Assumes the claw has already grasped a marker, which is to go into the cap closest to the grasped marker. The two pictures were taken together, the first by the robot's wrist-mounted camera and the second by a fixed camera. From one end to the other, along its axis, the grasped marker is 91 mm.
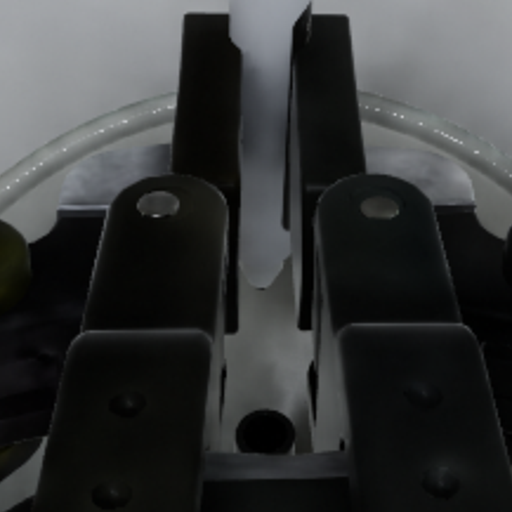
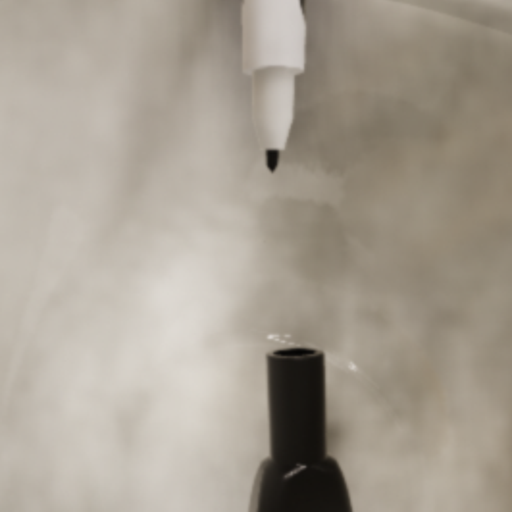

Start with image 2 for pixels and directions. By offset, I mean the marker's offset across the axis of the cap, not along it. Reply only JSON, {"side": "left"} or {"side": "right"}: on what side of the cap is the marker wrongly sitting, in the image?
{"side": "left"}
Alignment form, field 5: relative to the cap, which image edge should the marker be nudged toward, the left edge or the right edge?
Right edge
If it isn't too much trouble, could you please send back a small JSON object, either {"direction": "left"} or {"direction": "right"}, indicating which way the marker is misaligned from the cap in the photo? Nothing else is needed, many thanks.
{"direction": "left"}
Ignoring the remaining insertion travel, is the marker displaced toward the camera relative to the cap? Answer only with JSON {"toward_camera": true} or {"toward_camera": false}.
{"toward_camera": false}
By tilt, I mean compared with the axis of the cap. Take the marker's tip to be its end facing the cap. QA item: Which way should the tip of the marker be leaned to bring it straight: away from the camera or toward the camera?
The tip should be leaned 11° toward the camera.
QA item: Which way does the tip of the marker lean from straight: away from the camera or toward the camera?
The tip leans 11° away from the camera.
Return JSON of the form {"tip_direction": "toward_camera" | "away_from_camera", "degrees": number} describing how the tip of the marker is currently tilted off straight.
{"tip_direction": "away_from_camera", "degrees": 11}
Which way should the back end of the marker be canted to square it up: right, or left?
It should be canted left.
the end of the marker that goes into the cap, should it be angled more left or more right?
right
